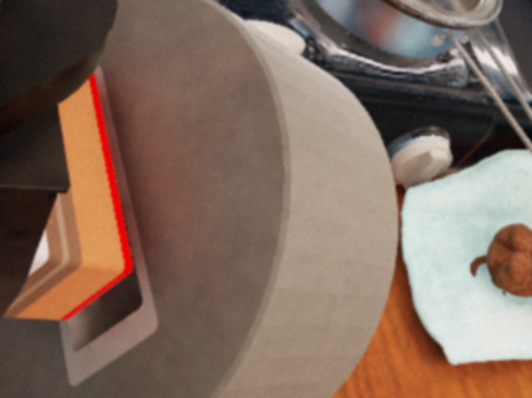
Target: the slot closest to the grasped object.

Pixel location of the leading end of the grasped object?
x=83, y=186
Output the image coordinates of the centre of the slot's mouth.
x=86, y=216
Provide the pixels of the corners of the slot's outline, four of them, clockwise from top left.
x=36, y=138, x=97, y=91, x=145, y=310, x=73, y=353
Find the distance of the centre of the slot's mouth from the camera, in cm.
14.7 cm
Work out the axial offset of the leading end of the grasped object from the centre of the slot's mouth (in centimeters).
0.28 cm
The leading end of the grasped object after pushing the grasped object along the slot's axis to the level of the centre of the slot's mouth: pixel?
x=96, y=189
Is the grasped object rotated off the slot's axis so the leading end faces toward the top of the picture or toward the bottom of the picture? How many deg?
Down, 1°
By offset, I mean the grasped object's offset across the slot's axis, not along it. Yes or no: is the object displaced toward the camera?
Yes
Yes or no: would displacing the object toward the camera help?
No
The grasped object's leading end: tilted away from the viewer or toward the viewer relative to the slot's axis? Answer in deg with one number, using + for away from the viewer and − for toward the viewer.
-1
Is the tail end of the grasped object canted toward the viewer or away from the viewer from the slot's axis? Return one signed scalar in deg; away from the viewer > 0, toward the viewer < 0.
+1
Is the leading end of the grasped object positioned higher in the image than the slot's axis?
Yes
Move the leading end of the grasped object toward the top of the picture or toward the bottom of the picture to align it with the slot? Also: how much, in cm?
Down, 0.57 cm
